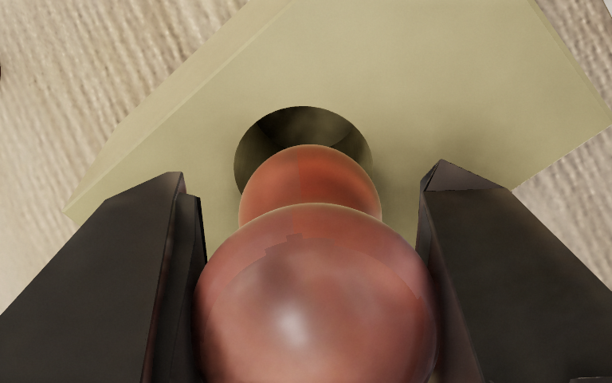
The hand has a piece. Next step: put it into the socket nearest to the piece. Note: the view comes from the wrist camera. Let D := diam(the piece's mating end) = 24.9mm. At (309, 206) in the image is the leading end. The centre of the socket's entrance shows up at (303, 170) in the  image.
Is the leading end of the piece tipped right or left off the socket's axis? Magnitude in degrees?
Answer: Left, 1 degree
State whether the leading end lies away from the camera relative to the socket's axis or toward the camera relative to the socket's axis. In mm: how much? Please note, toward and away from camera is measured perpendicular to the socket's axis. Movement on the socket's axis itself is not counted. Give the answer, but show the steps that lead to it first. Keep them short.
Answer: Leading end at (309, 206), socket at (303, 170)
Gap along the axis ≈ 4.8 mm
Pushed straight in, it lands at (309, 193)
Its miss has a component of 22.2 px away from the camera
Scale that way ≈ 4.57 px/mm
Offset = 22.2 / 4.57 = 4.9 mm
So: Away, 4.9 mm
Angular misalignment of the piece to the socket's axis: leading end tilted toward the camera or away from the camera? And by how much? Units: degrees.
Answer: Away, 16 degrees
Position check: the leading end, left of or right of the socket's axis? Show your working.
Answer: Leading end at (309, 206), socket at (303, 170)
Gap along the axis ≈ 4.8 mm
Pushed straight in, it lands at (309, 193)
Its miss has a component of 7.1 px right
Scale that way ≈ 5.27 px/mm
Offset = 7.1 / 5.27 = 1.3 mm
So: Right
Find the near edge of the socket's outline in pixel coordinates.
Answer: (305, 106)
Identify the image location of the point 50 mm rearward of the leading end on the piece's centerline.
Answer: (315, 338)
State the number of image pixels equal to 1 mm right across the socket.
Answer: 5.3
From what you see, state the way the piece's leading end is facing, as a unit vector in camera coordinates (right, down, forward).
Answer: [-0.01, -0.26, 0.97]
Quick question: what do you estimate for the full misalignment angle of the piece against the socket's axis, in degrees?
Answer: 16 degrees
